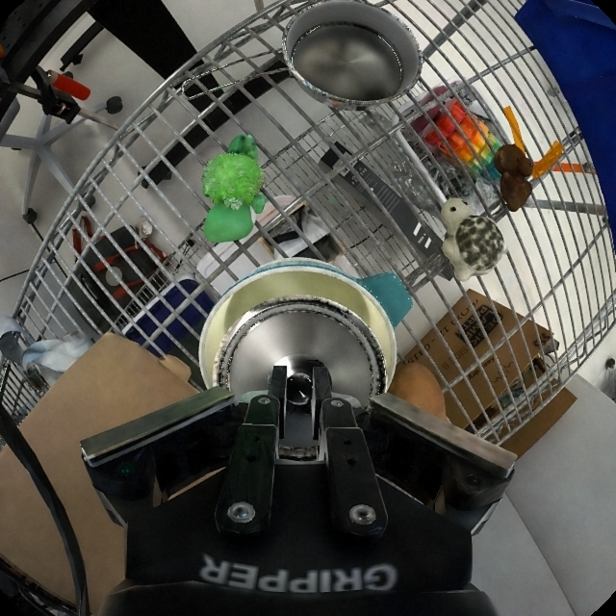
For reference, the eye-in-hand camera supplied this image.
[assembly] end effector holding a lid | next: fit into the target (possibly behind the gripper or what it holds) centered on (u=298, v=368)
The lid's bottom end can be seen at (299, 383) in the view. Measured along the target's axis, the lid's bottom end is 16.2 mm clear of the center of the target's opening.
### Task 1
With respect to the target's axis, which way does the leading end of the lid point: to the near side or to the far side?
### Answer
far side

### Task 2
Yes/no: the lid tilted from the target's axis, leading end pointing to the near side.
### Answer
no

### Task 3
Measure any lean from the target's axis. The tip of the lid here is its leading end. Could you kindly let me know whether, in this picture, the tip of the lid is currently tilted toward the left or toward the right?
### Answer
The tip is tilted toward the right.

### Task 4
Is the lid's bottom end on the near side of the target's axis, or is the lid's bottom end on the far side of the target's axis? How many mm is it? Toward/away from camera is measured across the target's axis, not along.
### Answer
far side, 0.1 mm
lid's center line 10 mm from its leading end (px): (299, 388)
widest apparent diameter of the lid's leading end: 150 px
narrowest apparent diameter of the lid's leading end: 143 px
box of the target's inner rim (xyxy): [201, 271, 393, 438]
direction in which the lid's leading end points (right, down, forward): [-0.01, 0.00, 1.00]
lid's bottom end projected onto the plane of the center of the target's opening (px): (299, 368)
